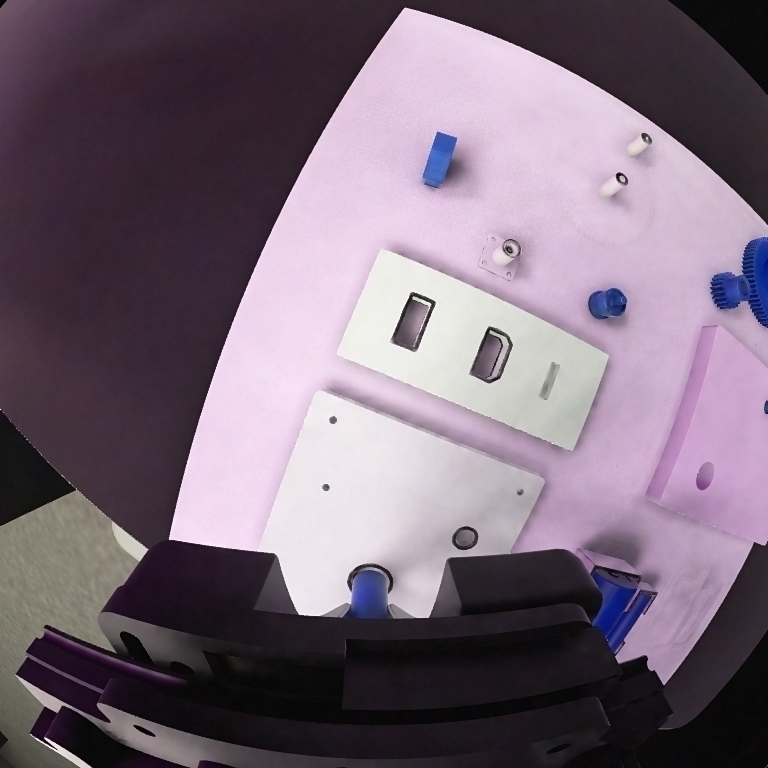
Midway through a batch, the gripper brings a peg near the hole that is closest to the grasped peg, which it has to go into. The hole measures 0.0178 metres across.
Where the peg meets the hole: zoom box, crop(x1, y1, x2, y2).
crop(330, 550, 430, 650)
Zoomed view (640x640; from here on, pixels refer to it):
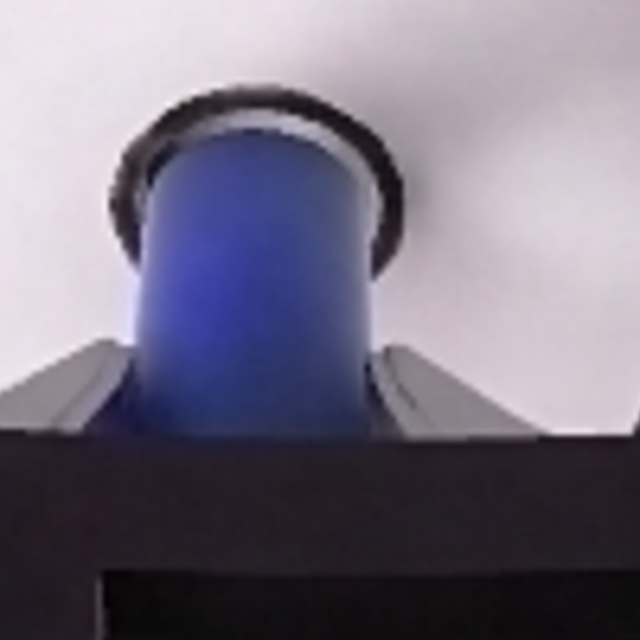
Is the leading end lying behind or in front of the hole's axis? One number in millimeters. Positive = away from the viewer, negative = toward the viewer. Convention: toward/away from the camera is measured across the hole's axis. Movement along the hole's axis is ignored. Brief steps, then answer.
Leading end at (256, 214), hole at (258, 211)
Gap along the axis ≈ 3.7 mm
Pushed straight in, it lands at (257, 188)
Its miss has a component of 23.3 px toward the viewer
Scale that way ≈ 10.88 px/mm
Offset = 23.3 / 10.88 = 2.1 mm
Answer: -2.1
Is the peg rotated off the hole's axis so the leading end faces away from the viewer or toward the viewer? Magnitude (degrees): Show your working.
Leading end at (256, 214)
20 mm back along its center line: (252, 376)
If it were straight, that would be at (251, 375)
The difference has a component of 0.9 px away from the viewer
At about 11.57 px/mm, that's 0.9 / 11.57 = 0.1 mm
Its rear end leans asin(0.1 / 20) = 0° that way
Answer: 0°
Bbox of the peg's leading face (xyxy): [145, 124, 367, 300]
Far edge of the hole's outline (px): (255, 307)
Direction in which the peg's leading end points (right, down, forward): [-0.02, -0.07, 1.00]
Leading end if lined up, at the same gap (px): (257, 238)
